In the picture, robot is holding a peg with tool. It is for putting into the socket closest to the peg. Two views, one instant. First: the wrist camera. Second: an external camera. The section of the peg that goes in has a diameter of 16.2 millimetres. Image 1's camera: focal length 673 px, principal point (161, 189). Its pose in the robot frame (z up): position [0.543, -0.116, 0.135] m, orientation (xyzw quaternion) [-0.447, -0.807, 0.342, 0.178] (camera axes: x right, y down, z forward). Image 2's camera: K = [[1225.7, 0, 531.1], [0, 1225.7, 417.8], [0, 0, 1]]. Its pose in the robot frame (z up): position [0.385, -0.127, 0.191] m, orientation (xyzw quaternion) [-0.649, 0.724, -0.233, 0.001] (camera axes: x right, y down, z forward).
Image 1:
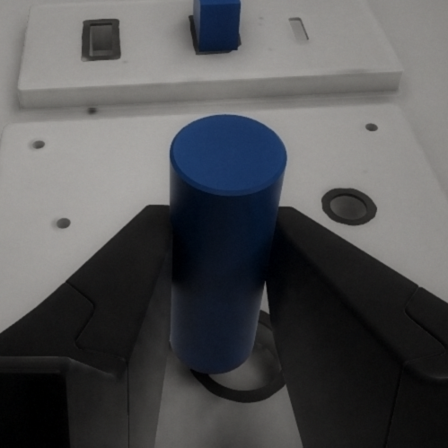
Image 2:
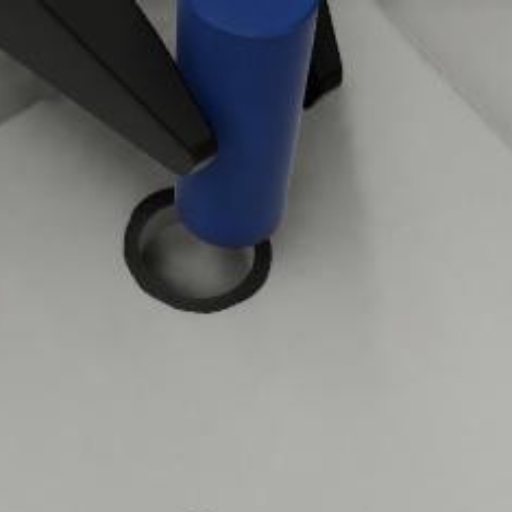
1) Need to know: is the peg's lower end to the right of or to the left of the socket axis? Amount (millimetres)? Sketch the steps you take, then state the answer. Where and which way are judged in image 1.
Lower end at (211, 336), socket at (240, 351)
Gap along the axis ≈ 6.7 mm
Pushed straight in, it lands at (210, 355)
Its miss has a component of 30.0 px to the left
Scale that way ≈ 5.06 px/mm
Offset = 30.0 / 5.06 = 5.9 mm
Answer: 5.9 mm left
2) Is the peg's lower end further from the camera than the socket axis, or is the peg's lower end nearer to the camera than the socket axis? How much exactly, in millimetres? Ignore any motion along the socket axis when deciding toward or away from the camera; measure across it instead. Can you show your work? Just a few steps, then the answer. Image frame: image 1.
Image 1: lower end at (211, 336), socket at (240, 351)
Image 2: lower end at (230, 202), socket at (197, 247)
Let g be the gap along the axis, d the offset away from image 1's camera, and s the offset to the right in image 1
s ≈ -5.9 mm
In image 1 it looks 1.9 mm out along the axis: 0.53 g + 0.85 d + 0.03 s = 1.9
In image 2 it looks 7.4 mm out along the axis: 0.46 g - 0.73 d - 0.5 s = 7.4
Solving: g = 6.8 mm, d = -1.8 mm
Answer: 1.8 mm nearer
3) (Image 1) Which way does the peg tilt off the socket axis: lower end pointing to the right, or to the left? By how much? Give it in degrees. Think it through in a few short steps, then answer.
Lower end at (211, 336)
30 mm back along its center line: (219, 238)
If it were straight, that would be at (217, 232)
The difference has a component of 2.6 px to the right
At about 6.28 px/mm, that's 2.6 / 6.28 = 0.4 mm
Its back end leans asin(0.4 / 30) = 1° that way, so its lower end points to the left
Answer: 1 degree left
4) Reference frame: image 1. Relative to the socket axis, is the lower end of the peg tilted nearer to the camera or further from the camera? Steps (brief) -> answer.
If it were straight, the peg would be seen about 33° from end-on
It's seen about 31° from end-on
Its back end leans 33 - 31 = 2° nearer to the camera, so its lower end points further from the camera
Answer: further
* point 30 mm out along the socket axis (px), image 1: (252, 254)
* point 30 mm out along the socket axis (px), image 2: (211, 141)
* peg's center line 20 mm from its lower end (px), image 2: (237, 125)
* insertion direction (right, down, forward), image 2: [-0.30, 0.34, 0.89]
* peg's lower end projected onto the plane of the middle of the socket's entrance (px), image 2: (226, 224)
